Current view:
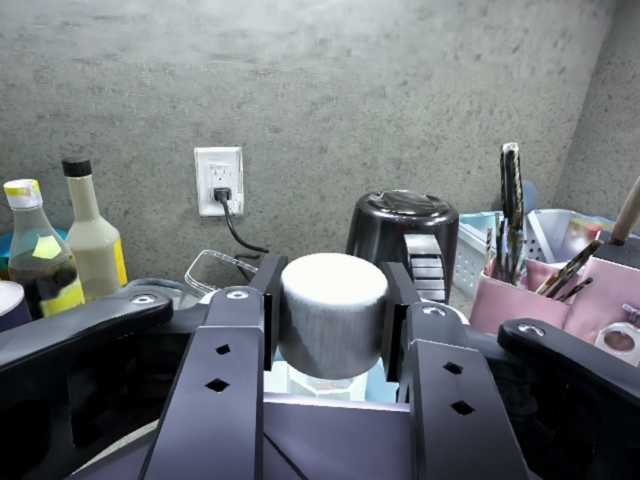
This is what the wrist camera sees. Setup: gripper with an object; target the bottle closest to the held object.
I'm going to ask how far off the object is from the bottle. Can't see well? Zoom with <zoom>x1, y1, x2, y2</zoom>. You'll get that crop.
<zoom>220, 240, 460, 480</zoom>
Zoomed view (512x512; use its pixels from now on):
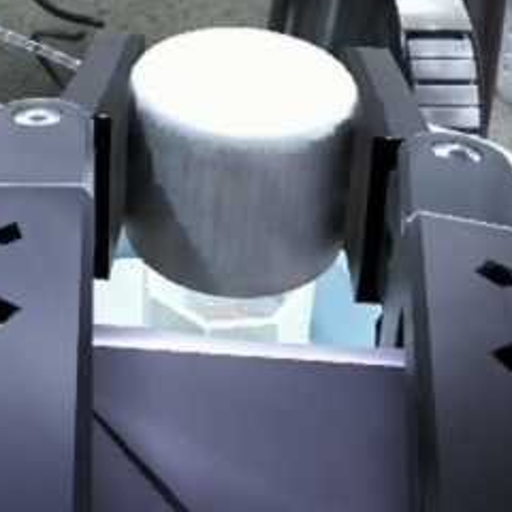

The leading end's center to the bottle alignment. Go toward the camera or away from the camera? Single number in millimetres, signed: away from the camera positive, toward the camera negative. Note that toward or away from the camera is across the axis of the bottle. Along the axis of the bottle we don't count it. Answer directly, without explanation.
2.6

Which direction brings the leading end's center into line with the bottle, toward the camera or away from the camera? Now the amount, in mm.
Away, 2.6 mm
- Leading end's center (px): (233, 219)
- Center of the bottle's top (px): (228, 263)
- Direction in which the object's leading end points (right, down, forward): [-0.06, 0.91, 0.42]
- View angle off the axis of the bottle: 48°
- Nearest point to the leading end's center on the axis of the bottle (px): (232, 207)
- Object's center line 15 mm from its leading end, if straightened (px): (240, 132)
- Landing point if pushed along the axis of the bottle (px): (228, 275)
